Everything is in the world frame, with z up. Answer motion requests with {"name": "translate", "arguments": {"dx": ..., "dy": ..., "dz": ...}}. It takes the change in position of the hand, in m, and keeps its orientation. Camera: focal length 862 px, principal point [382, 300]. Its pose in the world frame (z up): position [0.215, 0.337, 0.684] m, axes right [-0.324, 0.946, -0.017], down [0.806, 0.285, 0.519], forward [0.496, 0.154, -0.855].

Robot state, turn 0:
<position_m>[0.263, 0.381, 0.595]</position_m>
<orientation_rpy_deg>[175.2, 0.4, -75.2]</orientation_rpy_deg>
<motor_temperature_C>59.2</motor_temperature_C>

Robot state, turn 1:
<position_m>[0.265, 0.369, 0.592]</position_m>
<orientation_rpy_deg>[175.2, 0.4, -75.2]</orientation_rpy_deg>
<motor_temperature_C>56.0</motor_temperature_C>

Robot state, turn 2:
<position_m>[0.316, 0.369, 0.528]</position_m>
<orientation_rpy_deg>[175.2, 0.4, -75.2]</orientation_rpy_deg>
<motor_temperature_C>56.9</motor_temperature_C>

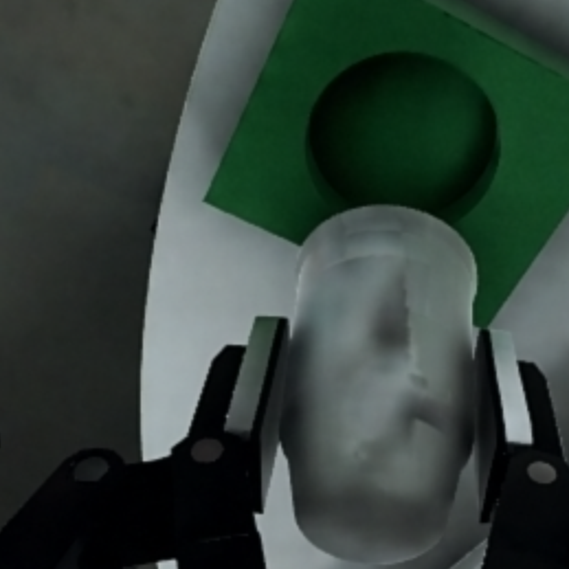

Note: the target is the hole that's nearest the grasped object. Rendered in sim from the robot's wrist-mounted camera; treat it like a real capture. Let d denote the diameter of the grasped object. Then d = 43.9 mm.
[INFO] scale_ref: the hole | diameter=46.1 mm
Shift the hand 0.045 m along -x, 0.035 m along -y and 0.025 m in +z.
{"name": "translate", "arguments": {"dx": -0.045, "dy": -0.035, "dz": 0.025}}
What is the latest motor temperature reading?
56.9 C
